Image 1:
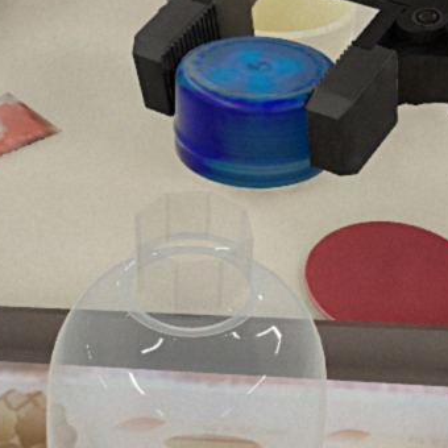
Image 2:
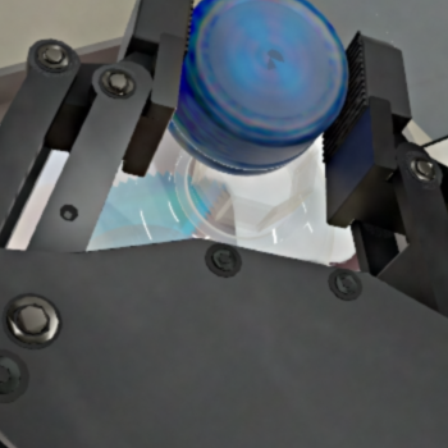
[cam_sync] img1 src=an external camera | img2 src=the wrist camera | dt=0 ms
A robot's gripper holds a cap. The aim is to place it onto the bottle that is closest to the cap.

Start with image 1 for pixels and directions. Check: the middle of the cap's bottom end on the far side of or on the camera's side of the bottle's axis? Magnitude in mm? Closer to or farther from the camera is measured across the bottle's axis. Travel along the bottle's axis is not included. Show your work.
Image 1: lower end at [255, 146], bottle at [193, 226]
Image 2: lower end at [237, 96], bottle at [263, 155]
Let g be the gap along the axis, d the offset away from image 1's camera, and s the offset to the right in image 1
s ≈ 11.8 mm
In image 1 it looks 15.8 mm out along the axis: 0.77 g + 0.64 d - 0.02 s = 15.8
In image 2 it looks -10.5 mm across the axis (right is positive): 0.87 d - 0.5 s = -10.5
Solving: g = 25.2 mm, d = -5.3 mm
Final answer: camera's side, 5.3 mm
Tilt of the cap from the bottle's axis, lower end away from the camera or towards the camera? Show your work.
Lower end at [255, 146]
10 mm back along its center line: [257, 100]
If it were straight, that would be at [258, 102]
The difference has a component of 2.3 px away from the camera
At about 2.84 px/mm, that's 2.3 / 2.84 = 0.8 mm
Its top leans asin(0.8 / 10) = 5° that way, so its lower end points towards the camera
Final answer: towards
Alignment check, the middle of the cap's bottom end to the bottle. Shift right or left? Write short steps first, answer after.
Lower end at [255, 146], bottle at [193, 226]
Gap along the axis ≈ 25.3 mm
Pushed straight on, it lands at [248, 245]
Its miss has a component of 56.4 px right
Scale that way ≈ 4.77 px/mm
Offset = 56.4 / 4.77 = 11.8 mm
Final answer: left
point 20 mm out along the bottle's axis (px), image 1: [195, 149]
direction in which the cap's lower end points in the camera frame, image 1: [-0.04, 0.87, 0.49]
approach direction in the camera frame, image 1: [-0.07, 0.83, 0.56]
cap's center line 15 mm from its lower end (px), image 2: [266, 62]
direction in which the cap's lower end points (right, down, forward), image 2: [-0.36, 0.42, 0.84]
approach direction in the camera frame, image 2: [-0.30, 0.48, 0.82]
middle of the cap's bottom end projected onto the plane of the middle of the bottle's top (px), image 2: [205, 150]
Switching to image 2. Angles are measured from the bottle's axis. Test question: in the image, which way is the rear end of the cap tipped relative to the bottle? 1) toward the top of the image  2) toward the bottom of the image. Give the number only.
2
